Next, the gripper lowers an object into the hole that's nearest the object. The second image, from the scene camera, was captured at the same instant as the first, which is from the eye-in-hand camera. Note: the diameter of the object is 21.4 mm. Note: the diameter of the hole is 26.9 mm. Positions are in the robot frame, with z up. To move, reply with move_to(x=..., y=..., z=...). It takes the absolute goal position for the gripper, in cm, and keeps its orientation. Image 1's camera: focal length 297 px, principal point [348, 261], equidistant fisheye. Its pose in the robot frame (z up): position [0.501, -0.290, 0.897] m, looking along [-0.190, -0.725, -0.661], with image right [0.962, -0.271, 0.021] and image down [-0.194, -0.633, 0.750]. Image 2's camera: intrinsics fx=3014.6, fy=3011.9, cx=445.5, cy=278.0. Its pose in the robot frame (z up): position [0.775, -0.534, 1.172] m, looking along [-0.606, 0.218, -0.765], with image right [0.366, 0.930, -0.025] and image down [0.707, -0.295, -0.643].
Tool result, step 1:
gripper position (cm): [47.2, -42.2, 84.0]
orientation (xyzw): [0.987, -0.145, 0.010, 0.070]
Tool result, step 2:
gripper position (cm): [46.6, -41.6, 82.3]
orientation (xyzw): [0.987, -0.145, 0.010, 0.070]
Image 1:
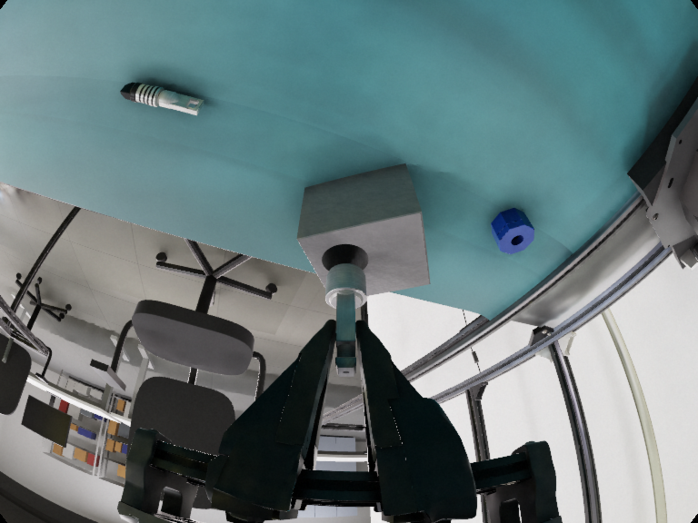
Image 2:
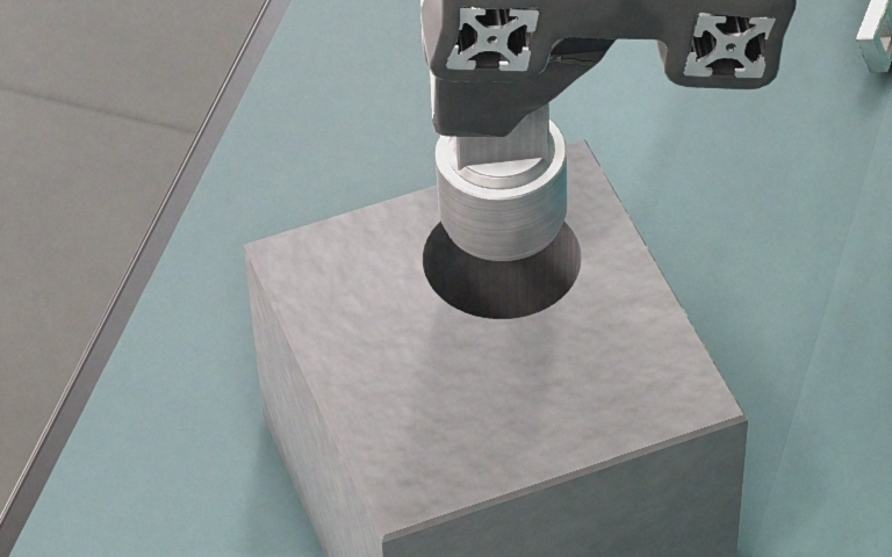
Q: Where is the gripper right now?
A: [46.6, -41.6, 82.3]
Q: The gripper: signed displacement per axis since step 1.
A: [-0.6, 0.6, -1.7]
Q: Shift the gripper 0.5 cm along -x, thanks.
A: move_to(x=46.1, y=-41.6, z=82.3)
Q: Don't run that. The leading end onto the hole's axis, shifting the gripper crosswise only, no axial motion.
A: move_to(x=46.6, y=-41.6, z=82.3)
